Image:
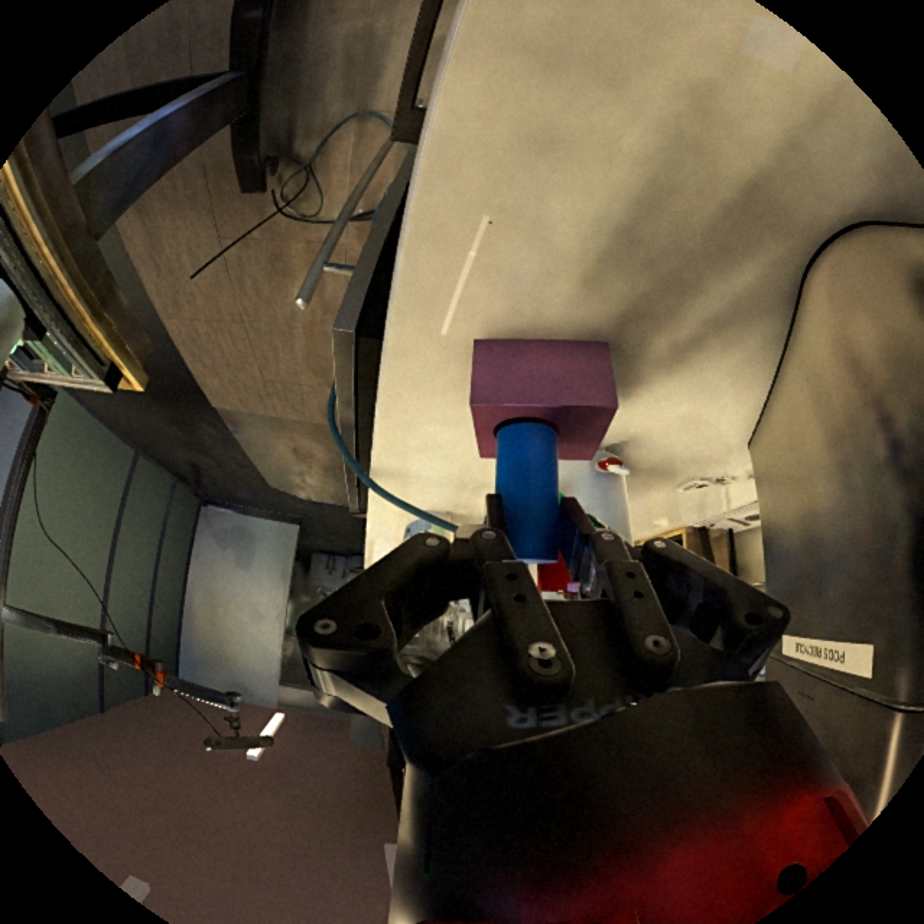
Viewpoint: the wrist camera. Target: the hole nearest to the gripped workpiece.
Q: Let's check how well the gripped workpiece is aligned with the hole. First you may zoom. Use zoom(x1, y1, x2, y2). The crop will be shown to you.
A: zoom(420, 330, 630, 540)
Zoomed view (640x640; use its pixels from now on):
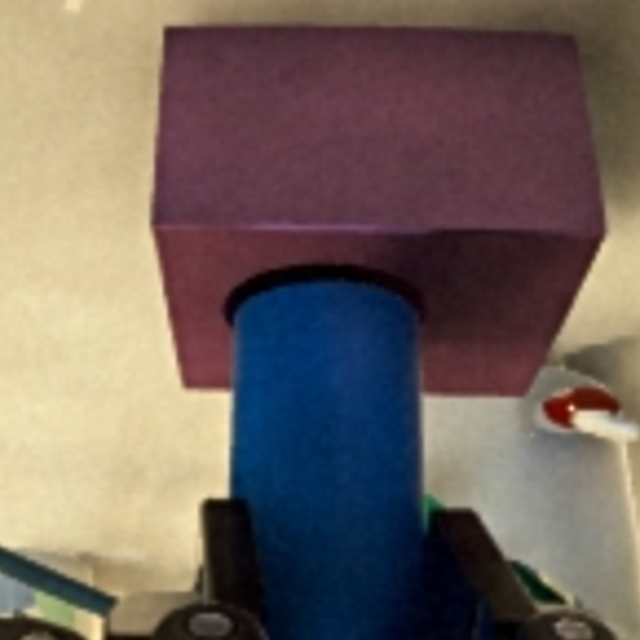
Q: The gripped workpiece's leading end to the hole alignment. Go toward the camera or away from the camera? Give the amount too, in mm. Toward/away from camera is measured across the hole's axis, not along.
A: 2.2 mm away
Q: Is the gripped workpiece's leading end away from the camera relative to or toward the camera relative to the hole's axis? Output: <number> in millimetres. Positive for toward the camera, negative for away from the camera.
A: 2.2
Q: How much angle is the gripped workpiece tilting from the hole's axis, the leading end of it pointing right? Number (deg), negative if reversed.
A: 0
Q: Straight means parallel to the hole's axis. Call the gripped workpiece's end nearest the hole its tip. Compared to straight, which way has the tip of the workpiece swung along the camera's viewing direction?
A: Toward the camera
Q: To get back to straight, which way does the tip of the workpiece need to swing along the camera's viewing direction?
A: Away from the camera
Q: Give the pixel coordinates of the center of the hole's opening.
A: (325, 313)
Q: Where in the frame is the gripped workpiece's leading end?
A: (326, 318)
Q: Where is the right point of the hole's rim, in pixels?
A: (427, 313)
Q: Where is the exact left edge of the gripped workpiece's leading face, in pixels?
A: (234, 319)
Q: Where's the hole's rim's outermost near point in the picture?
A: (324, 262)
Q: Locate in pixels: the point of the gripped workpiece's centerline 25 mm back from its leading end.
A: (326, 470)
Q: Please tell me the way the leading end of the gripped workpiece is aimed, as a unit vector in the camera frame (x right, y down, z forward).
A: [0.06, -0.94, 0.32]
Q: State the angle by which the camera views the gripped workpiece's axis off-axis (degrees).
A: 67
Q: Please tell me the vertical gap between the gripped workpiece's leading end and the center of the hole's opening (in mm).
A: 2.1
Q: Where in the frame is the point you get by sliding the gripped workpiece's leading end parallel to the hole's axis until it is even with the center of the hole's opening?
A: (326, 306)
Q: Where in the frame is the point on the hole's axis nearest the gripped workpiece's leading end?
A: (325, 324)
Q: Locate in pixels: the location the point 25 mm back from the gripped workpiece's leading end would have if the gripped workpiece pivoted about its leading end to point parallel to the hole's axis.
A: (326, 468)
